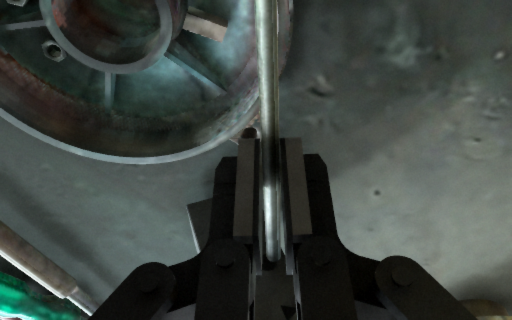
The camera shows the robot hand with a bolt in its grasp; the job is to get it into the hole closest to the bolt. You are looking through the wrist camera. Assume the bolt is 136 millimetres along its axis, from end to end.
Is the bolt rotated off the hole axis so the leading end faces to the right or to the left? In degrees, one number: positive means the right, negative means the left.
0

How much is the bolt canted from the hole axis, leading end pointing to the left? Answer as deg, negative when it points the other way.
0

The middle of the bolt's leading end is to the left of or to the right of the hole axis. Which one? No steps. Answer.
right

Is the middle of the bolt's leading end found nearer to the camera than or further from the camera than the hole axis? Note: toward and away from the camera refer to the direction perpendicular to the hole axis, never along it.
further

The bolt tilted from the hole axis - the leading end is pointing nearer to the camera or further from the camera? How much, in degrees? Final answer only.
1° nearer
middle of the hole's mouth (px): x=267, y=262
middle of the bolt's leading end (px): x=273, y=255
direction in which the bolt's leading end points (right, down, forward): [0.05, 0.76, 0.64]
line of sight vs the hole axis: 36°
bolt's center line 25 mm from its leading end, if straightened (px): x=271, y=214
